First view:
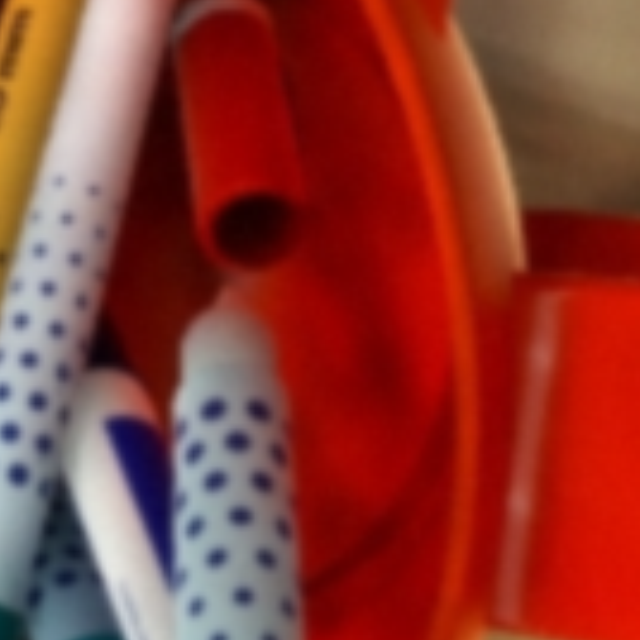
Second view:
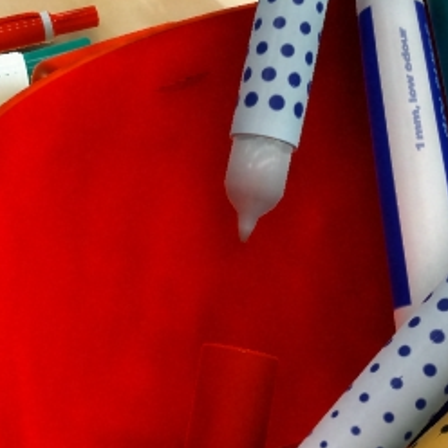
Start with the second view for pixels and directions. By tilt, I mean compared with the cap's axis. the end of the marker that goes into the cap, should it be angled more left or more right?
right
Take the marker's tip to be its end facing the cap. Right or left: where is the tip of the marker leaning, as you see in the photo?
left
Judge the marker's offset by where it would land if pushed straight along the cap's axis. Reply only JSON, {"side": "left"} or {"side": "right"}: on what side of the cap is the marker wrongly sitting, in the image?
{"side": "left"}
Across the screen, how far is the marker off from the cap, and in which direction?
2.2 mm to the left
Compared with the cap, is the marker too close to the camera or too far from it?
Too close
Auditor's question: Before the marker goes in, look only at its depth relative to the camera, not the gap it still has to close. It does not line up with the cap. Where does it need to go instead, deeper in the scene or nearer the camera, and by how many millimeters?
Deeper in the scene, 7.0 mm
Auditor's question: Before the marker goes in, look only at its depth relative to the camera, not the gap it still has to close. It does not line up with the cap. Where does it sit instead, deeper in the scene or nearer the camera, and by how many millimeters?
Nearer the camera, 7.0 mm
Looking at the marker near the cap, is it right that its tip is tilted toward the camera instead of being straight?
No
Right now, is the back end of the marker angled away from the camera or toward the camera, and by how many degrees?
Toward the camera, 3.9 degrees
